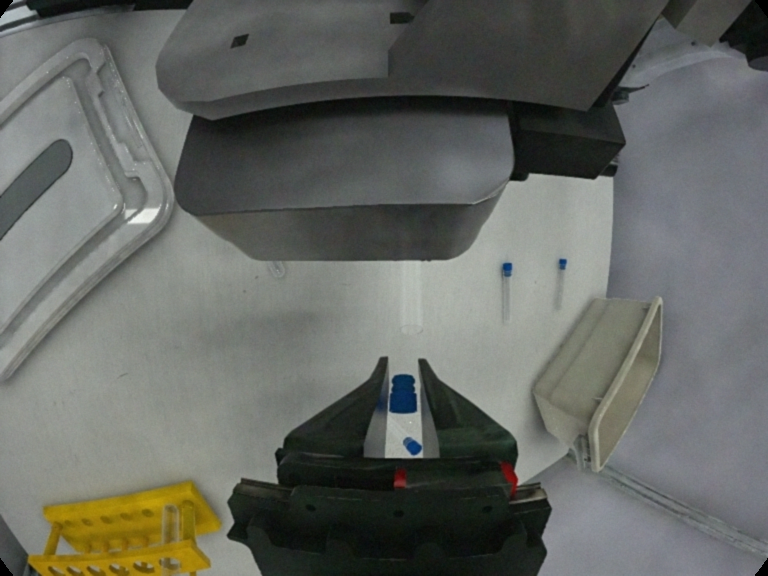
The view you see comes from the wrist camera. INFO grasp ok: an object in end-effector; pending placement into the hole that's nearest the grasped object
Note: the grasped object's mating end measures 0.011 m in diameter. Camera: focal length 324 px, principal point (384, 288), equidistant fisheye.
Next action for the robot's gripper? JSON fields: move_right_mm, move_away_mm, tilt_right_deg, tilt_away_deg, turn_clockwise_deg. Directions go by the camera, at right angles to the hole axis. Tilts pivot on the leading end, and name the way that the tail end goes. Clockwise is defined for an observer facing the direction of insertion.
{"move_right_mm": 3.8, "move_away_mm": 4.6, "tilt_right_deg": 0, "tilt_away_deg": -2, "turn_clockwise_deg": 0}
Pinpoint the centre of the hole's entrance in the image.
(411, 330)
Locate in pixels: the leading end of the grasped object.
(403, 376)
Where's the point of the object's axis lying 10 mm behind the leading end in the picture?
(403, 397)
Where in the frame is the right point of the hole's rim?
(422, 330)
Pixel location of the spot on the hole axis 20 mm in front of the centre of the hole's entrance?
(411, 366)
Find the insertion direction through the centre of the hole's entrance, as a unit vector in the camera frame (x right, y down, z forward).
[0.04, -0.84, 0.53]
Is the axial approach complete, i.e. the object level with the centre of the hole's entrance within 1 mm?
no
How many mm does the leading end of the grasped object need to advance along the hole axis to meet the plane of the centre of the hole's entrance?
26 mm
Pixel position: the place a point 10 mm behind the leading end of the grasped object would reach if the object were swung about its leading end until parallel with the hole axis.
(403, 397)
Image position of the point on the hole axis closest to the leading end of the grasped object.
(411, 379)
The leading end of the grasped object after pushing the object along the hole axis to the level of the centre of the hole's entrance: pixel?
(404, 326)
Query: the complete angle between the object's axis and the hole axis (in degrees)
2
